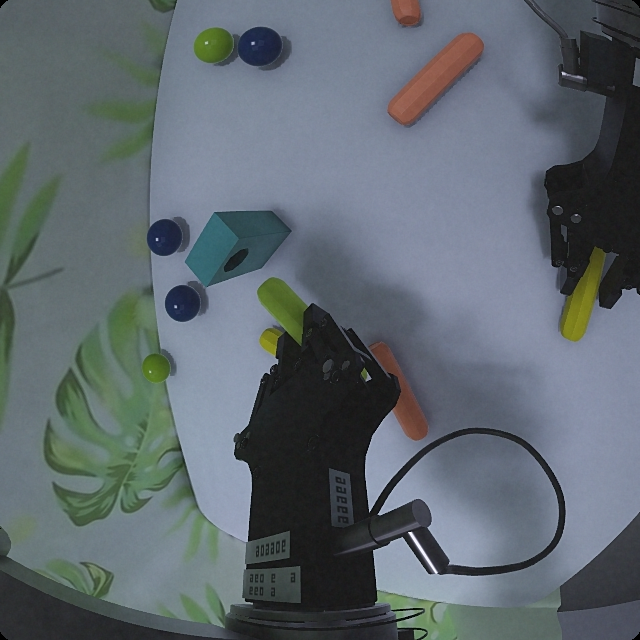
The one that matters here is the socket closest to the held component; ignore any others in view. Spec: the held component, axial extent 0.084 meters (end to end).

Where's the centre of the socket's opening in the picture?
(236, 260)
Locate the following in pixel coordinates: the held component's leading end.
(264, 284)
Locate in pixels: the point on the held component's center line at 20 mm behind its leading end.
(286, 307)
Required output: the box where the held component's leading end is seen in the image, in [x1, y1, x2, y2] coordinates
[255, 275, 273, 293]
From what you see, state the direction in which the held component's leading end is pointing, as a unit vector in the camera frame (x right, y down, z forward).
[-0.69, -0.72, 0.02]
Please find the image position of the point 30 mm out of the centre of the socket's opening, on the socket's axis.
(268, 294)
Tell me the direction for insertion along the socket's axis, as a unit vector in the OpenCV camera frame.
[-0.68, -0.73, 0.02]
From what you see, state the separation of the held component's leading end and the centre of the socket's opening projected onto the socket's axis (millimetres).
23.2
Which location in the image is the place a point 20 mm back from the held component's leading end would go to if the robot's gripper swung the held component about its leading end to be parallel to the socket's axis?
(286, 308)
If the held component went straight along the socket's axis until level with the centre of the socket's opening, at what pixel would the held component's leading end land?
(240, 258)
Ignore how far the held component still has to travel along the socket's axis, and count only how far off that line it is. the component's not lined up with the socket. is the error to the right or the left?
to the right
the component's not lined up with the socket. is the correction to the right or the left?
to the left
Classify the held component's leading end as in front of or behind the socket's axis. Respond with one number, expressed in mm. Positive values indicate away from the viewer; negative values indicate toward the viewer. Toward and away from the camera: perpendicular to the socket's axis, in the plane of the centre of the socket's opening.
3.5
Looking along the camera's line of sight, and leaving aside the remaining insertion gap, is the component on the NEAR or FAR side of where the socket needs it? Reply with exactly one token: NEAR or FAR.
FAR
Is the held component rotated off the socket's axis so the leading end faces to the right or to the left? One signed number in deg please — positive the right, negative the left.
-0.6
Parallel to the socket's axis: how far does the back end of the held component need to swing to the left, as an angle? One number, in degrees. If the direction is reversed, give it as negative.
0.6
